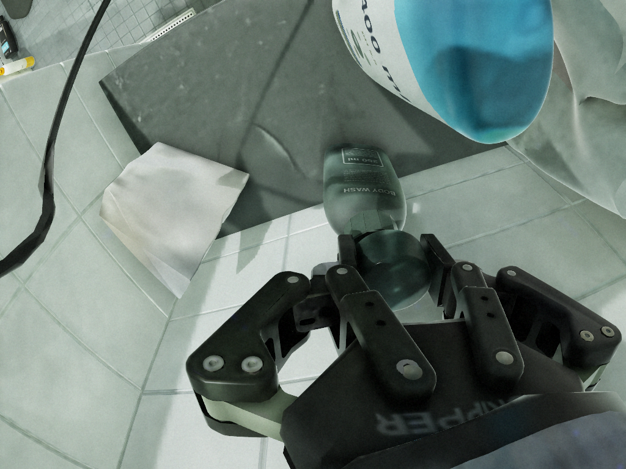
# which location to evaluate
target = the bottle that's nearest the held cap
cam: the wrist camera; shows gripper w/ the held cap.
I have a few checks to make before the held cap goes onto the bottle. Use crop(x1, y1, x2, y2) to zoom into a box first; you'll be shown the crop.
crop(280, 180, 450, 350)
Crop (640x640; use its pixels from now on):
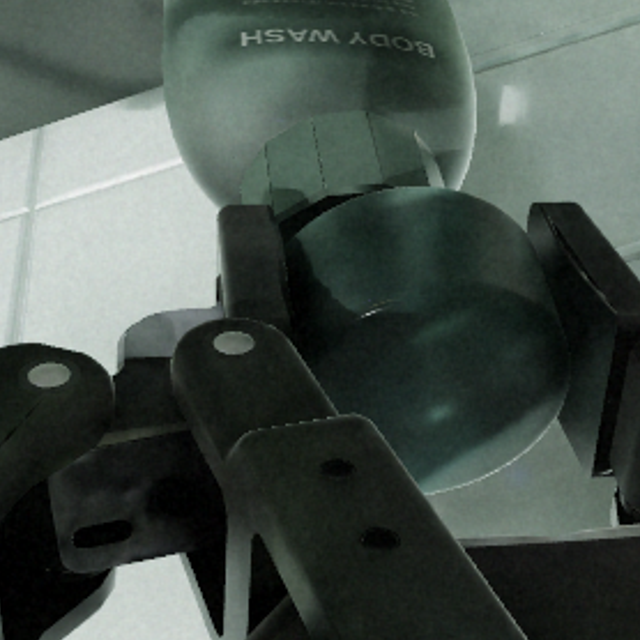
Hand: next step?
Shift the held cap 6.1 mm left and 7.9 mm away from the camera. Then guide it straight on.
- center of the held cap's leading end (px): (401, 287)
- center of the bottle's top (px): (355, 272)
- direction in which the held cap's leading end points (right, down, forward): [0.02, -0.57, 0.82]
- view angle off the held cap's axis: 40.4 degrees
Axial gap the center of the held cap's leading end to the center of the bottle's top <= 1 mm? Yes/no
no
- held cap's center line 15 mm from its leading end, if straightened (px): (419, 362)
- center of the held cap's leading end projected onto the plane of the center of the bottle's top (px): (386, 223)
